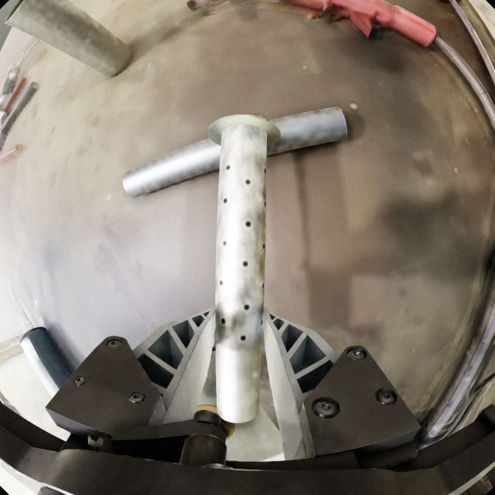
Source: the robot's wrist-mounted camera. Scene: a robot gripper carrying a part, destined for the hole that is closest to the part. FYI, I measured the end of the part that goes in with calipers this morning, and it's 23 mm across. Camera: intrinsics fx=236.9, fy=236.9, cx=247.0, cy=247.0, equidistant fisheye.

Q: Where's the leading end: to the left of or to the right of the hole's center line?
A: Right
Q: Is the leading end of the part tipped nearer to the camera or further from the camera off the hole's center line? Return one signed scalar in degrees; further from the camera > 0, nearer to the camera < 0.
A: -9
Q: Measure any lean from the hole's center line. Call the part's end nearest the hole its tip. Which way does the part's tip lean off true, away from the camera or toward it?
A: Toward
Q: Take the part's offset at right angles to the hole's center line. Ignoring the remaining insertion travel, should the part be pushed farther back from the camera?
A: No.
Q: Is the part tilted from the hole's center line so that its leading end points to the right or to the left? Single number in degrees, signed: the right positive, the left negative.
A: 13
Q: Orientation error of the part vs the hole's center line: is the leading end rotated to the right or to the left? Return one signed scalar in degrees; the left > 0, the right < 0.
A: -13
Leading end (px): [237, 410]
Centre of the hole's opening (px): [209, 422]
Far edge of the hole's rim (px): [215, 407]
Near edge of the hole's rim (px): [203, 439]
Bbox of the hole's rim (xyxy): [186, 405, 232, 440]
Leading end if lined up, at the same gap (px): [211, 417]
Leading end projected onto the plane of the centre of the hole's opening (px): [235, 416]
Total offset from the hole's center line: 16.4 mm
